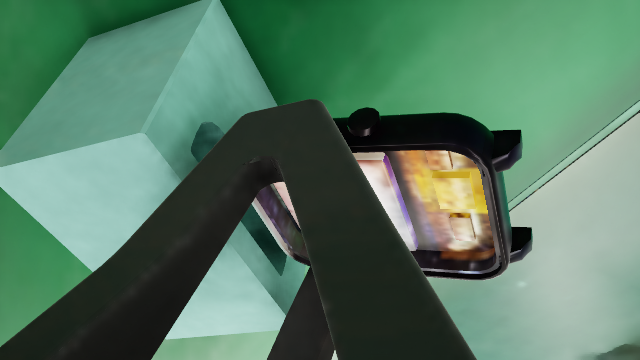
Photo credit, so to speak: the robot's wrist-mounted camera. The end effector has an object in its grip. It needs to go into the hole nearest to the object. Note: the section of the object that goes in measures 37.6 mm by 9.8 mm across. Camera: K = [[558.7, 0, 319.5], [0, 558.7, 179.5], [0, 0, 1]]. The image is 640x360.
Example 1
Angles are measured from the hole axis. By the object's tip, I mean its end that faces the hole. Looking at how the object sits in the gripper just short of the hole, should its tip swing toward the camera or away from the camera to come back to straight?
Its tip should swing 5° toward the camera.
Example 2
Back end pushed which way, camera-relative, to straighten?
Away from the camera.
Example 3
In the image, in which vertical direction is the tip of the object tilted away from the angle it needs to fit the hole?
Up
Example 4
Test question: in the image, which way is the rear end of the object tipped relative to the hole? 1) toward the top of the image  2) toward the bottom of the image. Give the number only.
2
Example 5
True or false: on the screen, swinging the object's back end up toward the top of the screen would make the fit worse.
False
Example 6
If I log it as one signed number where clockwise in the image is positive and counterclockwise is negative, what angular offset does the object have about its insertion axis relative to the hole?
-3°
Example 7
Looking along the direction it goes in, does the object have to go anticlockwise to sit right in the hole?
No
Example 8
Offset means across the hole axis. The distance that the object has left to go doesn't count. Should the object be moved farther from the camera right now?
Yes
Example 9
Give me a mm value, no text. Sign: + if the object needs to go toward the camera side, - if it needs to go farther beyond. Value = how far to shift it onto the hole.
-2
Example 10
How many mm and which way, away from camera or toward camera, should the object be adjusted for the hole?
2 mm away from the camera.
